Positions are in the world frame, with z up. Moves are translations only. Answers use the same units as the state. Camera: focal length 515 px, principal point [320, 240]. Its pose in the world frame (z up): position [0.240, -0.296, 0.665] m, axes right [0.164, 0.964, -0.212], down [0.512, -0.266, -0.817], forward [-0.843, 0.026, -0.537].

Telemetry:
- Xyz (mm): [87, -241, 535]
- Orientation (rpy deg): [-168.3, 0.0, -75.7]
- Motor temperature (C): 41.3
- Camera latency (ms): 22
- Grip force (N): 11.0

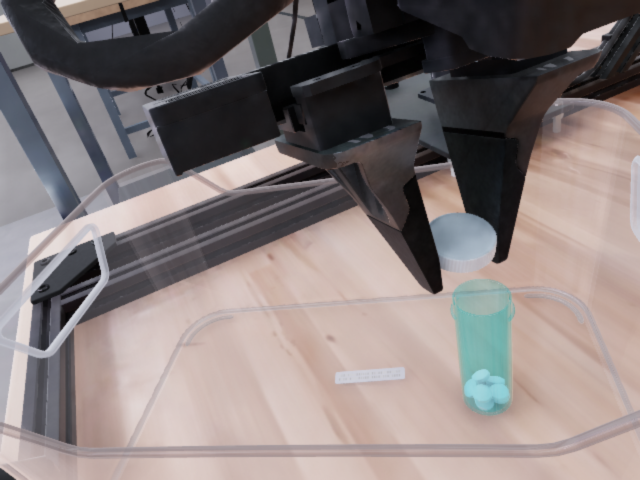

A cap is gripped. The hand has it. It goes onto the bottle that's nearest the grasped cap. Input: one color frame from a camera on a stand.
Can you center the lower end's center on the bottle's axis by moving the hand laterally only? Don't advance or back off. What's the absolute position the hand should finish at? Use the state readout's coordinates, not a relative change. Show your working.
Now at [87, -241, 535]
Move by [4, 6, 0]
x: 87 + 4 = 91
y: -241 + 6 = -235
z: 535 + 0 = 535
Answer: [91, -235, 535]
